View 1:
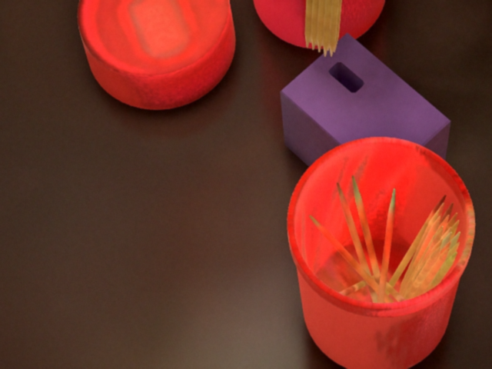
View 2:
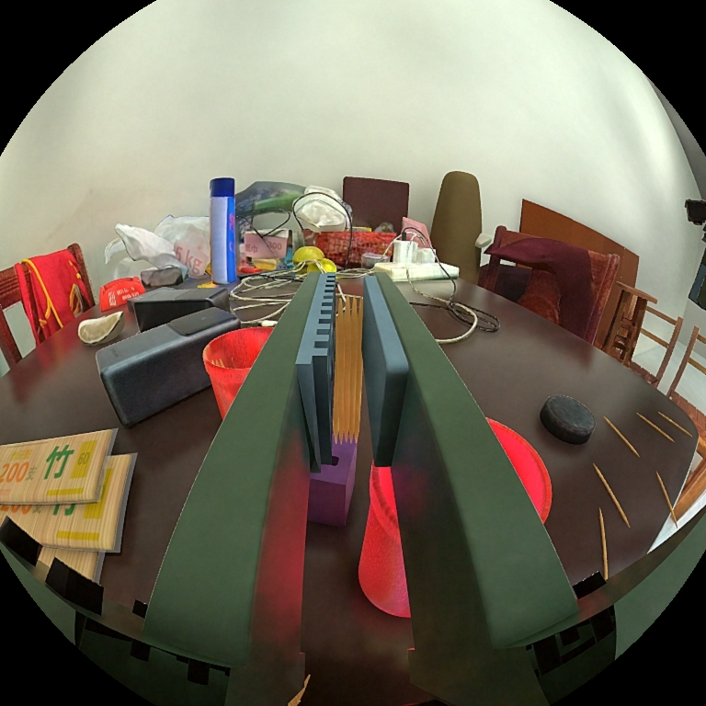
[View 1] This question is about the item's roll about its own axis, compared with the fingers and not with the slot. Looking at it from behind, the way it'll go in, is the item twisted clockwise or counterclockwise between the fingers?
counterclockwise
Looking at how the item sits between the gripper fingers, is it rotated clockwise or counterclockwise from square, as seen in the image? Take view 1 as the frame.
Counterclockwise
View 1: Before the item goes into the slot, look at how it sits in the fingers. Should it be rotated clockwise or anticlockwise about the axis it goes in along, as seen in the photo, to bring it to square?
It should be rotated clockwise.
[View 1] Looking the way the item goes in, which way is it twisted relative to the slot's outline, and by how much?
Counterclockwise, 17°
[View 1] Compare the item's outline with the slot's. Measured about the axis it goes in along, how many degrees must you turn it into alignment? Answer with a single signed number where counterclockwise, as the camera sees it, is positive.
-17 degrees
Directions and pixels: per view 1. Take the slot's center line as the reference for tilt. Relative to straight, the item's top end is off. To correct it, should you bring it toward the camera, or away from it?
toward
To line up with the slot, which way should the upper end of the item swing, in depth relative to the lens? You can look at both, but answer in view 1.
Toward the lens
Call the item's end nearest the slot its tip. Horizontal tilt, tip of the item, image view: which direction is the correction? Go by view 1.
Right
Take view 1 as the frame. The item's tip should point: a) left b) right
b
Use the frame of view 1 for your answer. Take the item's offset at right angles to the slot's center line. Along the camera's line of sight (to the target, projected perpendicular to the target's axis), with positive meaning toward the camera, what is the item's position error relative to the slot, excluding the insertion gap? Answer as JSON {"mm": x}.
{"mm": -4.0}
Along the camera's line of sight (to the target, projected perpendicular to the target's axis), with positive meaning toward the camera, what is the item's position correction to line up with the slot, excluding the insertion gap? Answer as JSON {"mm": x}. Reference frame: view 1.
{"mm": 4.0}
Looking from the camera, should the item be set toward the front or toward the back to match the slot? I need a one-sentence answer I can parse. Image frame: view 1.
It should be set toward the front.
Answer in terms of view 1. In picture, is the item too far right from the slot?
No
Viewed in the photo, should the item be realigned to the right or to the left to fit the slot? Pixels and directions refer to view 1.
Right
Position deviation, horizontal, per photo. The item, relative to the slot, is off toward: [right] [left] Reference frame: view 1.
Left
